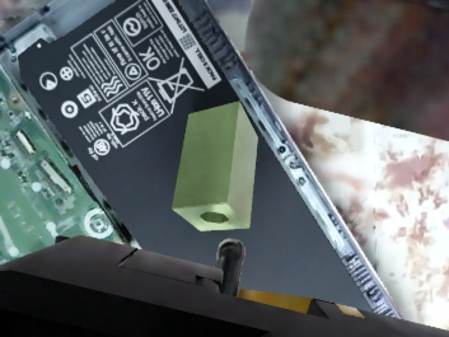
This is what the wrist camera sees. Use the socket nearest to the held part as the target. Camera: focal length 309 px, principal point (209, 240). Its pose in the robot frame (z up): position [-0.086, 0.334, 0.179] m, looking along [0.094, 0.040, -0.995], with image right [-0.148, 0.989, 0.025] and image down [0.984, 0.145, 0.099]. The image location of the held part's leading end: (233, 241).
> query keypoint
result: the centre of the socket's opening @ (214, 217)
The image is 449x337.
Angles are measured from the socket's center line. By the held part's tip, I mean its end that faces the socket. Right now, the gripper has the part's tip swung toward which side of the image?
Right

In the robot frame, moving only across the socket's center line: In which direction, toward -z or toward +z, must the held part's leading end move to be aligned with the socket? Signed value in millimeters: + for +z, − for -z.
-2

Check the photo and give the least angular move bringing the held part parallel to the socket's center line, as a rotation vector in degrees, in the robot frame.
[-2, 5, 5]

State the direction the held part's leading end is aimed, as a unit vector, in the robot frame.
[-0.87, 0.09, -0.48]

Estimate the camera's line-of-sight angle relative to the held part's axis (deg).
66

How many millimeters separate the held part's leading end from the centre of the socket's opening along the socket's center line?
10 mm

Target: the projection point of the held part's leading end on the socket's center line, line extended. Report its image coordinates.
(211, 240)

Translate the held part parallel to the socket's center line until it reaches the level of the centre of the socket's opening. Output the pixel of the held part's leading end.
(235, 218)
